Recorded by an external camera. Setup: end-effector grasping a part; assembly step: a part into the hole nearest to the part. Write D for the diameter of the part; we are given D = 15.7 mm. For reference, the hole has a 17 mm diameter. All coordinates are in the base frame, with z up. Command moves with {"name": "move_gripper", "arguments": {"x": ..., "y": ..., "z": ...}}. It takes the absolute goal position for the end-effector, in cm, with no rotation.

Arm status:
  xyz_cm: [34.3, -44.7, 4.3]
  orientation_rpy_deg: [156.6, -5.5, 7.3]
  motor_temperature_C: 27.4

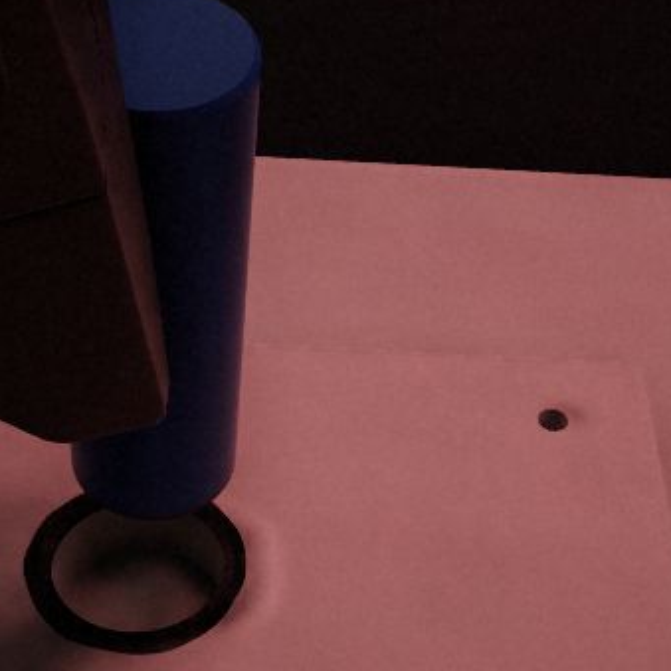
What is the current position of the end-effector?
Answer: [34.3, -44.7, 4.3]
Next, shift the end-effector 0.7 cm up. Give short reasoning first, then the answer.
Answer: Now at [34.3, -44.7, 4.3]
Move by [0.0, 0.0, 0.7]
x: 34.3 + 0.0 = 34.3
y: -44.7 + 0.0 = -44.7
z: 4.3 + 0.7 = 5.0
Answer: {"name": "move_gripper", "arguments": {"x": 34.3, "y": -44.7, "z": 5.0}}
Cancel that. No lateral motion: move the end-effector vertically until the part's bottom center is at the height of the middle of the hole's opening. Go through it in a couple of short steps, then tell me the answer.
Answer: Now at [34.3, -44.7, 4.3]
Move by [0.0, 0.0, -1.1]
x: 34.3 + 0.0 = 34.3
y: -44.7 + 0.0 = -44.7
z: 4.3 - 1.1 = 3.2
Answer: {"name": "move_gripper", "arguments": {"x": 34.3, "y": -44.7, "z": 3.2}}
